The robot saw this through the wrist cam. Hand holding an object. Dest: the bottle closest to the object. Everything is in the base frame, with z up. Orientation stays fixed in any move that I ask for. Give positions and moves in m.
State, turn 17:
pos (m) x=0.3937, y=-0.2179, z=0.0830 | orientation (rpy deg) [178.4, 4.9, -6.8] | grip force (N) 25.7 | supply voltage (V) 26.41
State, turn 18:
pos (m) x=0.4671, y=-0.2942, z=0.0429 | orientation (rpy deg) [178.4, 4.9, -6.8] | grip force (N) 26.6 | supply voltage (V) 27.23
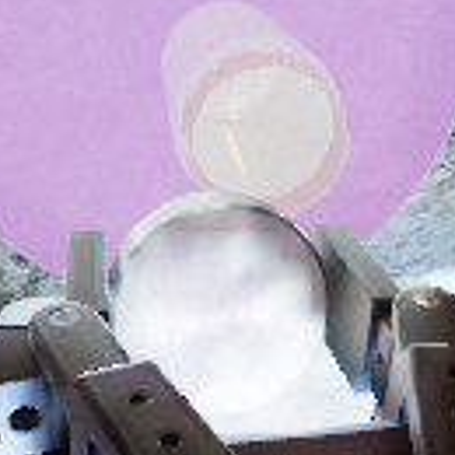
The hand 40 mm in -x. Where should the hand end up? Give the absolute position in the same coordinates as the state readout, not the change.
x=0.4271, y=-0.2942, z=0.0429
